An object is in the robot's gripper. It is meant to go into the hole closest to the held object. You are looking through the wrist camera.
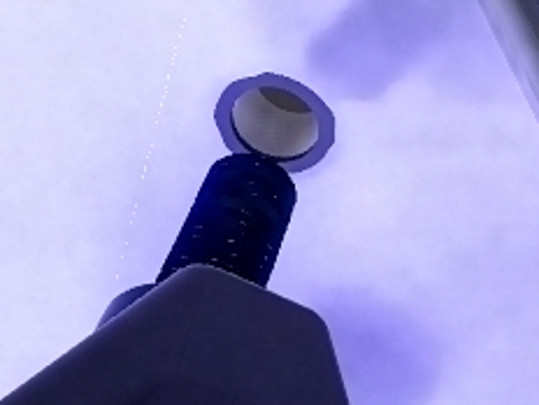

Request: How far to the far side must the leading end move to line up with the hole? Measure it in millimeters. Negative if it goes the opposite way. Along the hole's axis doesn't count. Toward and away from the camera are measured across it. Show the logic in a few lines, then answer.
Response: Leading end at (251, 187), hole at (273, 125)
Gap along the axis ≈ 12.3 mm
Pushed straight in, it lands at (283, 114)
Its miss has a component of 13.7 px to the near side
Scale that way ≈ 8.32 px/mm
Offset = 13.7 / 8.32 = 1.6 mm
=> 1.6
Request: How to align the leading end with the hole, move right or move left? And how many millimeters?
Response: 0.4 mm left
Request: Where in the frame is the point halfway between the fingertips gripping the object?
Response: (184, 337)
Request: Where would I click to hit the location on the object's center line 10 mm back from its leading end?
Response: (220, 260)
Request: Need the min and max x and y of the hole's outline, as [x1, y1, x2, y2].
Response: [230, 86, 318, 162]
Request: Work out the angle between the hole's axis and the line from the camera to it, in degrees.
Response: 36
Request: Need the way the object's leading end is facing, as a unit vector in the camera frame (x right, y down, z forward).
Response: [0.37, -0.52, 0.77]
